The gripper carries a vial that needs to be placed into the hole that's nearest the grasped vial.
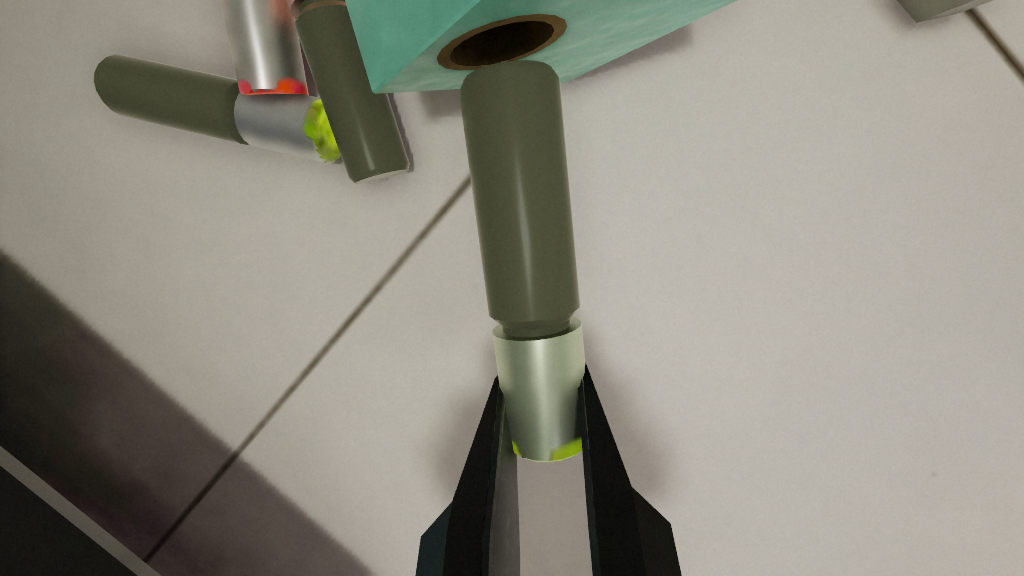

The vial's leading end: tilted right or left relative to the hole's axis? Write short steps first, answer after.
Leading end at [508, 77]
50 mm back along its center line: [536, 322]
If it were straight, that would be at [560, 314]
The difference has a component of 25.0 px left
At about 4.52 px/mm, that's 25.0 / 4.52 = 5.5 mm
Its rear end leans asin(5.5 / 50) = 6° that way, so its leading end points right
Answer: Right
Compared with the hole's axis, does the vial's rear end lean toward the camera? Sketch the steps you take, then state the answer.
If it were straight, the vial would be seen about 77° from end-on
It's seen about 73° from end-on
Its rear end leans 77 - 73 = 4° toward the camera, so its leading end points away from the camera
Answer: Yes
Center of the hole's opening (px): [501, 45]
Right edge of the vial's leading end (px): [557, 70]
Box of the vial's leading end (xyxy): [459, 58, 557, 92]
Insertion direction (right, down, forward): [-0.23, -0.94, -0.24]
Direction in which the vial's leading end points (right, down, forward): [-0.12, -0.98, -0.18]
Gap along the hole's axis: 5.8 mm
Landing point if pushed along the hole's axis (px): [501, 45]
